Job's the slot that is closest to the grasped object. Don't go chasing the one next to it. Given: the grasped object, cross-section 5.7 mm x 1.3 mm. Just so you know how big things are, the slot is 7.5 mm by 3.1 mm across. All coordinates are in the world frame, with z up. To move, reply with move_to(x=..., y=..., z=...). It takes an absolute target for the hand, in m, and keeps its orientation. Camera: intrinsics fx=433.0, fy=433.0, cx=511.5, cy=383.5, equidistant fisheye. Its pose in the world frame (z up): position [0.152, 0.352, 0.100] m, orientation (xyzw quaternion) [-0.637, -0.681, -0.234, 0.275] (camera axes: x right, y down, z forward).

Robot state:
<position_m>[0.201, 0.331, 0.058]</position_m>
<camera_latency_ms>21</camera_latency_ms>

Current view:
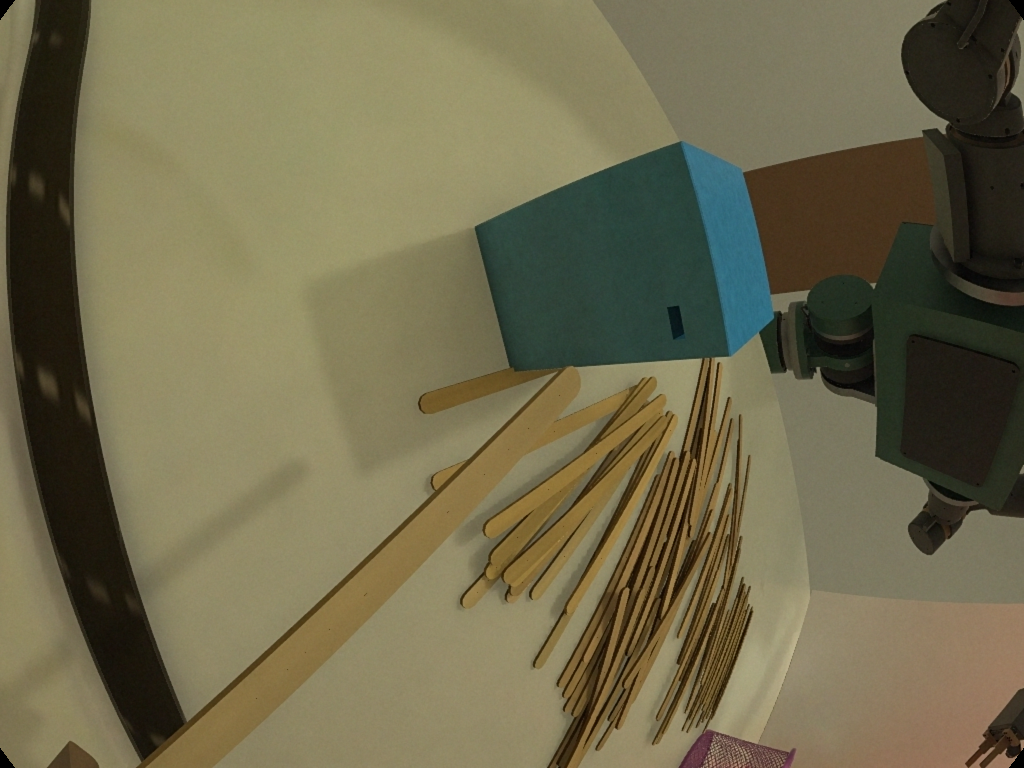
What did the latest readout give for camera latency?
21 ms
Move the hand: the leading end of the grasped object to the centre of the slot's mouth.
move_to(x=0.187, y=0.355, z=0.067)
